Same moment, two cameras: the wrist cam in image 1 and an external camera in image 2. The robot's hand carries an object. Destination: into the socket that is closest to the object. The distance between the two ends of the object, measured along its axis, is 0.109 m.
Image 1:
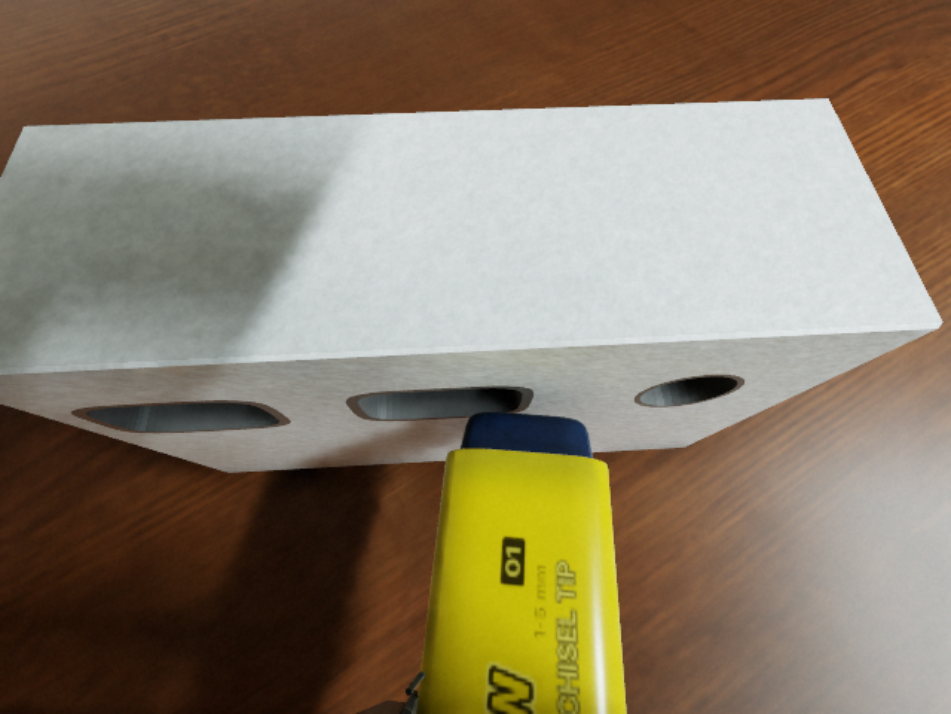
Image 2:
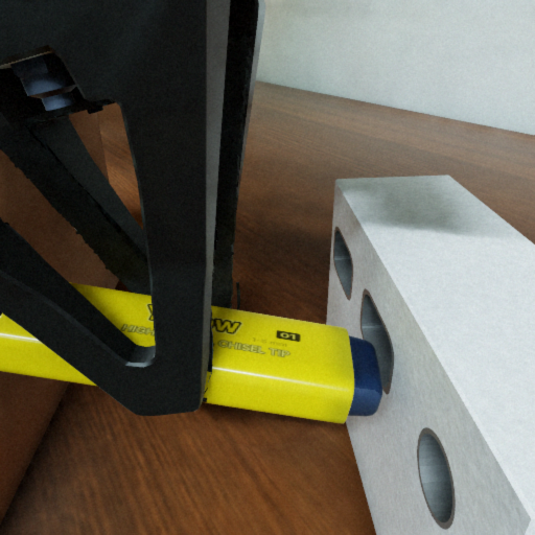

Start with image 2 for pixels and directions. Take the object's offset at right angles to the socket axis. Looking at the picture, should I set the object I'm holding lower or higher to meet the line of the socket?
higher
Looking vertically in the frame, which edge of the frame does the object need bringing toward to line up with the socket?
The top edge
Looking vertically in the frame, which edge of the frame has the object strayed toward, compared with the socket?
The bottom edge
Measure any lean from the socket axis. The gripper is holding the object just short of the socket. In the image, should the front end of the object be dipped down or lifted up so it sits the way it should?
up
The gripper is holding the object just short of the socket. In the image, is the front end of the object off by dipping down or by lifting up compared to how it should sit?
down
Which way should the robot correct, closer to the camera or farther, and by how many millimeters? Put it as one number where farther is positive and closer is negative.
+9.5 mm
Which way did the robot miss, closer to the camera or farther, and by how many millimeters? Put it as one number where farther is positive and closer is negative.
-9.5 mm
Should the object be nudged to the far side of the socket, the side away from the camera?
Yes
